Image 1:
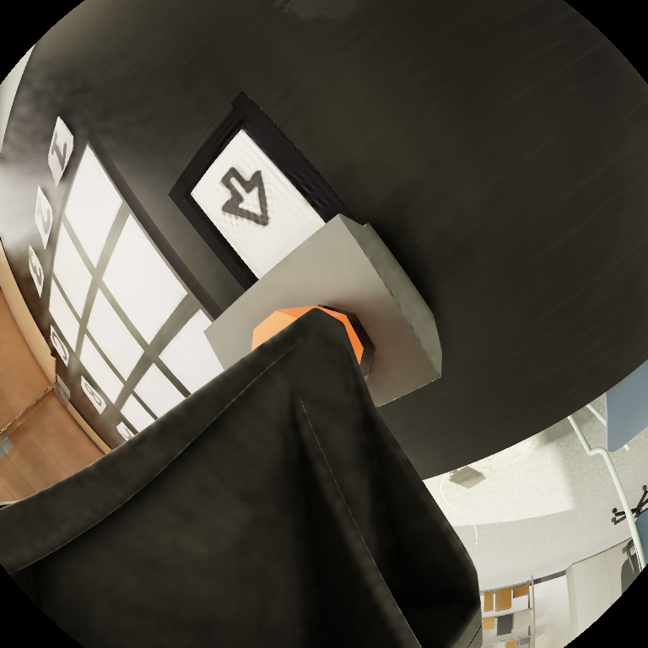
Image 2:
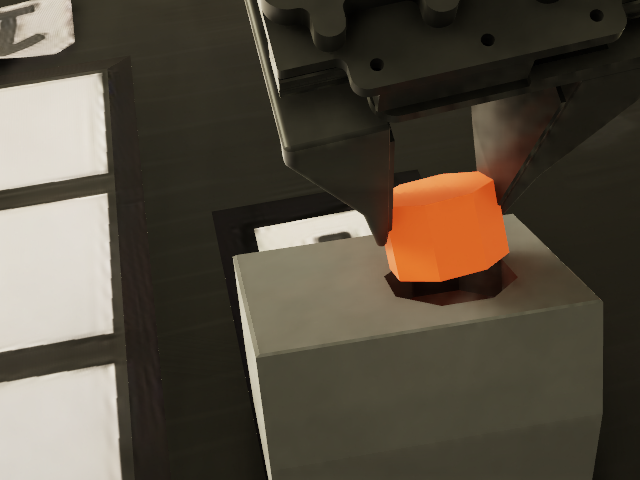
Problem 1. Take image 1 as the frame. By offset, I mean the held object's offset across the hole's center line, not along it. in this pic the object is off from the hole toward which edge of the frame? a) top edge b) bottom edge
a
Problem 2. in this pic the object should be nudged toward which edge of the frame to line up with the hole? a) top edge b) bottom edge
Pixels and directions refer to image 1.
b
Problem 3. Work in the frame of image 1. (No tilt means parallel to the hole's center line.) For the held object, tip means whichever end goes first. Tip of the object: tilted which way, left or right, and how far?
10° to the right
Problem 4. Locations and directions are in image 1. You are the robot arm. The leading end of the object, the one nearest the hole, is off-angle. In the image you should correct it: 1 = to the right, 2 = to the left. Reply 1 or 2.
2
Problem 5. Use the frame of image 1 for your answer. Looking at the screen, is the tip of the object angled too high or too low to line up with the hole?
Too low
